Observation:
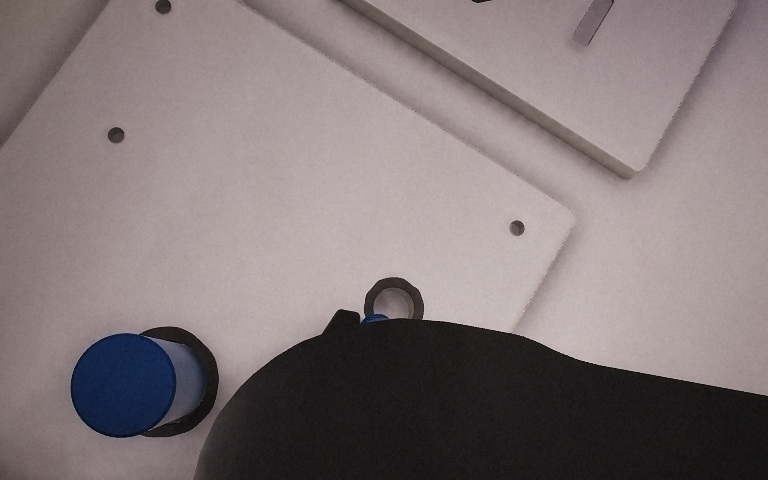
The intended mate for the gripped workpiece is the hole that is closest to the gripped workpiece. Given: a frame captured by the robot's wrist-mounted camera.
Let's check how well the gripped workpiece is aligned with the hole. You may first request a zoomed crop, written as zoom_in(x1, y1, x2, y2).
zoom_in(280, 250, 460, 430)
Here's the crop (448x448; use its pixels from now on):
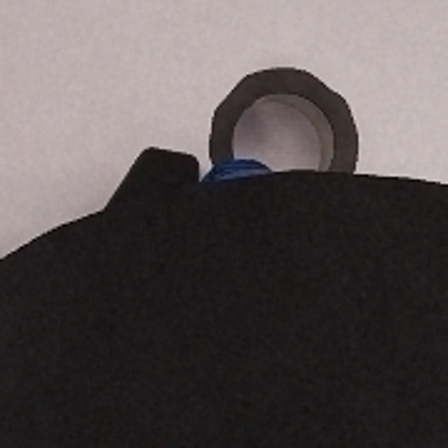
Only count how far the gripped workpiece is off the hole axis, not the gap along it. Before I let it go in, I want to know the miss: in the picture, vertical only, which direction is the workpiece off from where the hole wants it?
Down
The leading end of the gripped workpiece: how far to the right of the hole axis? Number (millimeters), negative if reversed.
-3.9
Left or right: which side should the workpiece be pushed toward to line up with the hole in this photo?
right
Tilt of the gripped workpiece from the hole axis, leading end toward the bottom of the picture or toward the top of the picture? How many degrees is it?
Unclear from this view: probably between 48.0 deg up and 4.0 deg up. I'd look again from closer, or from another side.
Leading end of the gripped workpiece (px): (240, 207)
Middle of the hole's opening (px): (284, 144)
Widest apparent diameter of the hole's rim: 105 px
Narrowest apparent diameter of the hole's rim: 102 px
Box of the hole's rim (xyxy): [232, 91, 336, 196]
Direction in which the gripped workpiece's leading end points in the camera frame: [-0.07, -0.06, 1.00]
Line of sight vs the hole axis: 7.8 deg
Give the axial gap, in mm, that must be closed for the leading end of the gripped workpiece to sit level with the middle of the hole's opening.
Can't tell exactly from nearly end-on: about 0 to 13 mm. A look from the side would help.
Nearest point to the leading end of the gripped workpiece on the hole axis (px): (286, 142)
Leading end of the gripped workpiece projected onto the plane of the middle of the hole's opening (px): (238, 208)
